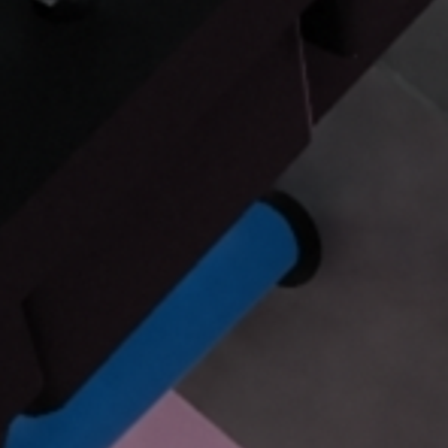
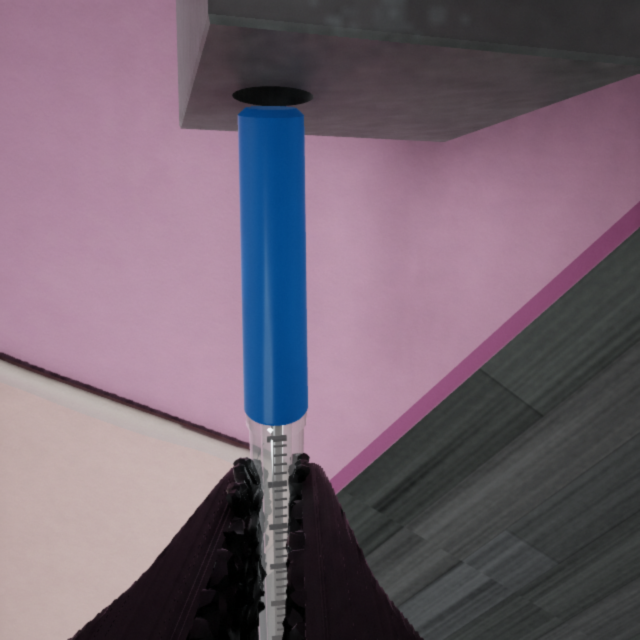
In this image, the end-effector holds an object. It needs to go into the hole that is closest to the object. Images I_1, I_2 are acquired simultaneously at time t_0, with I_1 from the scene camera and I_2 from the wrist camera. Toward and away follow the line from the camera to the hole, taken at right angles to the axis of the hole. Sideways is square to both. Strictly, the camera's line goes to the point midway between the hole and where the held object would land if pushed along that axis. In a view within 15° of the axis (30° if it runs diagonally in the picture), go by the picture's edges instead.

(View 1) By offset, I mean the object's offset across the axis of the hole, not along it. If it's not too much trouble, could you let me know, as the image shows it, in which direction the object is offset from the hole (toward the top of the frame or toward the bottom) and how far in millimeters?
Toward the top of the frame, 1 mm
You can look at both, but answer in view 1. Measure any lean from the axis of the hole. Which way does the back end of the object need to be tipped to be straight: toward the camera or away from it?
The back end needs to be tipped toward the camera.
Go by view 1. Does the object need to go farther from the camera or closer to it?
Farther from the camera, by 1 mm.
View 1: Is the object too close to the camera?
Yes.
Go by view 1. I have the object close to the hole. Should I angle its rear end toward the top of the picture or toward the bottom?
Top
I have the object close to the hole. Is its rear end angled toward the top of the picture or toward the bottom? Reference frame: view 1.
Bottom
